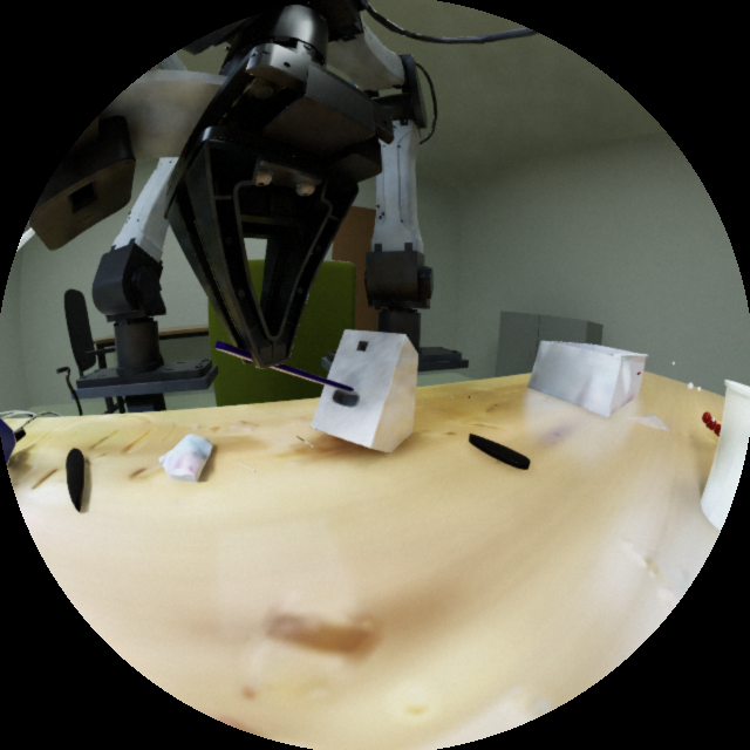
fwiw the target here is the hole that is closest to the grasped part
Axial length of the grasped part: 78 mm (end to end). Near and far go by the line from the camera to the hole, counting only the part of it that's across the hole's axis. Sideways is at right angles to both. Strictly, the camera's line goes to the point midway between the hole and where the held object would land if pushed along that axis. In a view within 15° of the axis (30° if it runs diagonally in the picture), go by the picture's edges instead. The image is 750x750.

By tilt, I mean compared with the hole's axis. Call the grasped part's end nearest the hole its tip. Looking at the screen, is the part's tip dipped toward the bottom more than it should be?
No

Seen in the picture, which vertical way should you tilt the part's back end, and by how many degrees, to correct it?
Up, 9°

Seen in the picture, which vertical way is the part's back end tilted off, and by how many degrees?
Down, 9°

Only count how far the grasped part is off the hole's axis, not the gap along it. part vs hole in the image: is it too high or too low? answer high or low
high

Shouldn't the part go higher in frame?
No

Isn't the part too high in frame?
Yes

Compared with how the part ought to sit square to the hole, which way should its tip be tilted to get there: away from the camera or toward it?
Away from the camera

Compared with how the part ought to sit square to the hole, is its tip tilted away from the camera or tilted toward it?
Toward it
